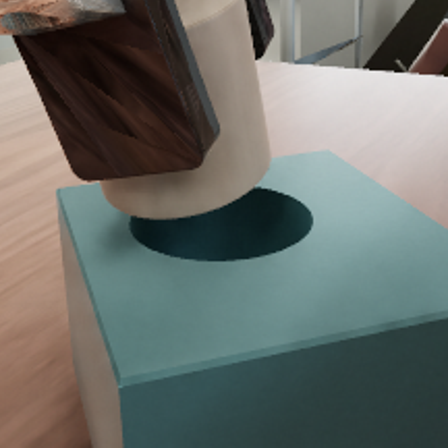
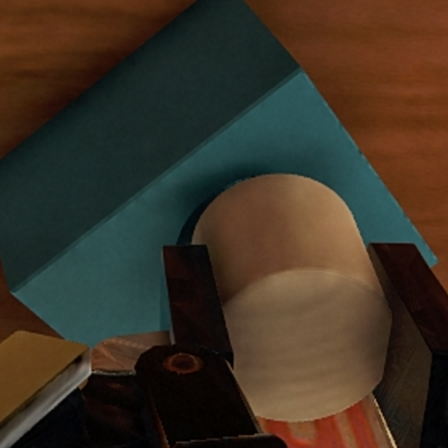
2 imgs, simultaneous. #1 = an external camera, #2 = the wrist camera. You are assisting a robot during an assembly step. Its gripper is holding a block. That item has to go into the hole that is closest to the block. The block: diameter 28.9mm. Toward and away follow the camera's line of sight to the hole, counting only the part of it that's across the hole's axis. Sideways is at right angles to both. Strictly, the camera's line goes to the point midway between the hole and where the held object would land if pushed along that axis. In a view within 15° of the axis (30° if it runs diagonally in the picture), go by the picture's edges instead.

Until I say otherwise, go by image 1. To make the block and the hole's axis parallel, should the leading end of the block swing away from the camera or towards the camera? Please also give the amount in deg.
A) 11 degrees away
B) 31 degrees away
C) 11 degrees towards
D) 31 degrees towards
C
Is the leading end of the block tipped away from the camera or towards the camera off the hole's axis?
away
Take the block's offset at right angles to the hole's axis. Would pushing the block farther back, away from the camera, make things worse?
Yes
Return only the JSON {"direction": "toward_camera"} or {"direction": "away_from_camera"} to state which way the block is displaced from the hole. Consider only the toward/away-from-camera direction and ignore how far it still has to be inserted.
{"direction": "away_from_camera"}
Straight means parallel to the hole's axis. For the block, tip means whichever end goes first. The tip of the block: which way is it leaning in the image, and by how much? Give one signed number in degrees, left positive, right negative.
-9°
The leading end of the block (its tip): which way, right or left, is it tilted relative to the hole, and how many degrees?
Right, 9°
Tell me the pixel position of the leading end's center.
(186, 169)
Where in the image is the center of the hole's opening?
(220, 218)
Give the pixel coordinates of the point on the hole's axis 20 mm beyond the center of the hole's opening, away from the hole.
(216, 103)
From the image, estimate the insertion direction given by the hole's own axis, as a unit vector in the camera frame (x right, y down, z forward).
[0.05, 0.96, 0.28]
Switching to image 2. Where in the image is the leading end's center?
(273, 246)
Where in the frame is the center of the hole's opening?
(254, 245)
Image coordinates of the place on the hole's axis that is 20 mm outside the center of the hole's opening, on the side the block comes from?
(295, 313)
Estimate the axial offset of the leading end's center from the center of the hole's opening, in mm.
8.3 mm
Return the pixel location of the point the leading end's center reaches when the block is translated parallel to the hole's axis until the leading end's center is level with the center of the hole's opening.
(256, 219)
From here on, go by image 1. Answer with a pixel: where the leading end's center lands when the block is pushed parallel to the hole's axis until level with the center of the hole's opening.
(188, 214)
